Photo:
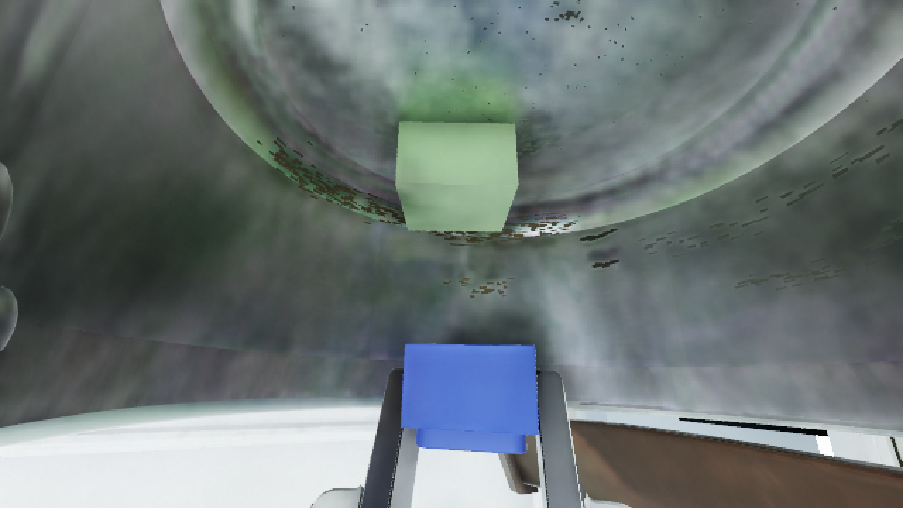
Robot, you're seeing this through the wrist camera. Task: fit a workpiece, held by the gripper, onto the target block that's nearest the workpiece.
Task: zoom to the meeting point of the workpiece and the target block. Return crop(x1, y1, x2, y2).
crop(300, 130, 670, 500)
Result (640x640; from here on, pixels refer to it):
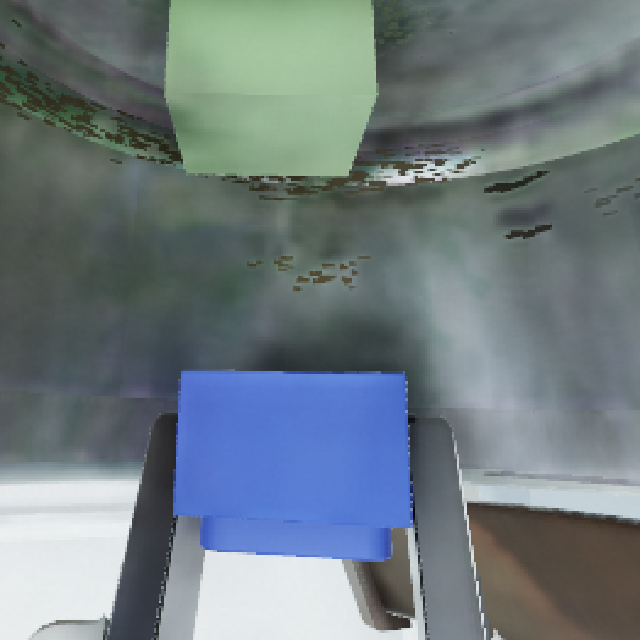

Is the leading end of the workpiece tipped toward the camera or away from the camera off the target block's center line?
Toward

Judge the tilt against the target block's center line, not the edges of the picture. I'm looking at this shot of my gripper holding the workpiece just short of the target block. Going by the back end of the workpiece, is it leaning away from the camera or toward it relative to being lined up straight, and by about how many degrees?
Away from the camera, 3.3°

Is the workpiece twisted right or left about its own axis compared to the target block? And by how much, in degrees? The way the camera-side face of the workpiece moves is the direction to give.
Left, 10.8°

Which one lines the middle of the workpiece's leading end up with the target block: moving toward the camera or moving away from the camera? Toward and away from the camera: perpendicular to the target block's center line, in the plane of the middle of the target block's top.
Toward

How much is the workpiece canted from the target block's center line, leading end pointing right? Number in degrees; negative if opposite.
+0.8

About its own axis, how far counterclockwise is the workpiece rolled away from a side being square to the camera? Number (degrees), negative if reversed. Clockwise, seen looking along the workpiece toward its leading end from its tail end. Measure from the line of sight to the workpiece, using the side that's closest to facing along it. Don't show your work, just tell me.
+6.6

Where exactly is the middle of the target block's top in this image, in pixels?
(268, 141)

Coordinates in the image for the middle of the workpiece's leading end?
(302, 375)

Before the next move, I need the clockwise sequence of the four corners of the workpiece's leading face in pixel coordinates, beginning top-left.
(180, 370), (406, 372), (399, 379), (229, 377)

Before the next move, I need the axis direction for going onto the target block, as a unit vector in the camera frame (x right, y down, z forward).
[0.01, -0.94, 0.33]

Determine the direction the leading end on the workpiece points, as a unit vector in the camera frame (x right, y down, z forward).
[0.02, -0.96, 0.28]

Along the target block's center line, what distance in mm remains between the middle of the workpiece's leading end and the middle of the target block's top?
38.1 mm

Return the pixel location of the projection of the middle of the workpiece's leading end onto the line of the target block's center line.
(268, 370)

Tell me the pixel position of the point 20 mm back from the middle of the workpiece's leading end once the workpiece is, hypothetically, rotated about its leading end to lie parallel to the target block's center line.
(304, 511)

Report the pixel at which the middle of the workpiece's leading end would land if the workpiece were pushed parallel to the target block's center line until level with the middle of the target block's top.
(299, 160)

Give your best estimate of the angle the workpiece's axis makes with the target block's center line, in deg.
3.4°
